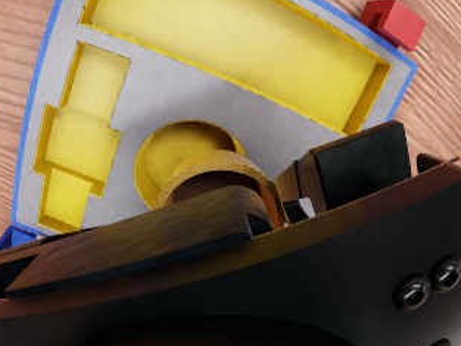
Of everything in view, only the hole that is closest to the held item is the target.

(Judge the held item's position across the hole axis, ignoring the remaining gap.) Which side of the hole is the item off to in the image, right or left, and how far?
Right, 11.9 mm

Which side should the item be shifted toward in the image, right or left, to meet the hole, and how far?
Left, 11.9 mm

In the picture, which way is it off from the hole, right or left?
right

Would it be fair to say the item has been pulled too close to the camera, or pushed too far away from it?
pushed

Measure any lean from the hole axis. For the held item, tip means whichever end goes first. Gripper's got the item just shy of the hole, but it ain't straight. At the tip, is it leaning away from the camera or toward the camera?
Away
